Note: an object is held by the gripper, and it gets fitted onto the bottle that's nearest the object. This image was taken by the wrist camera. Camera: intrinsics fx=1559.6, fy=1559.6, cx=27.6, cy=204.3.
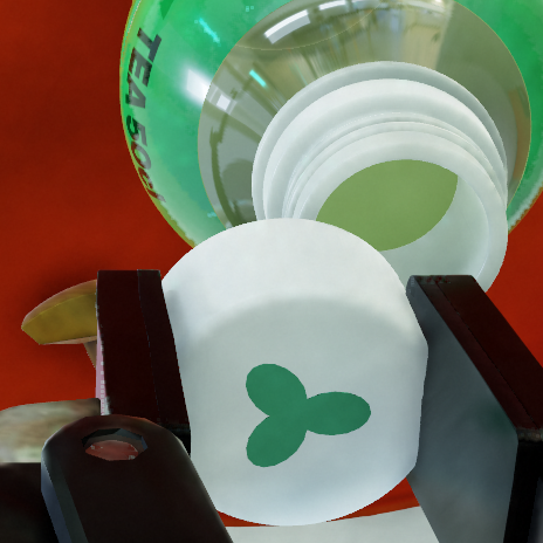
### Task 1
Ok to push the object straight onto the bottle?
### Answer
Not yet. Tilt the object's rear end 3° left and 4° to the near side, pivoting on its leading end. Move the object 16.6 mm right and 0.9 mm to the near side. Then guide it straight on.
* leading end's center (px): (275, 334)
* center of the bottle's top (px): (400, 242)
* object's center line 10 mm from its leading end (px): (288, 381)
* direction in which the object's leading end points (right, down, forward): [0.00, -0.44, 0.90]
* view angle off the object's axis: 32°
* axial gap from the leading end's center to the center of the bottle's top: 13.4 mm
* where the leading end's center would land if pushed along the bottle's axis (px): (266, 283)
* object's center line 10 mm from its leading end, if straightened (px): (282, 377)
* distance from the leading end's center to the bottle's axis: 16.6 mm
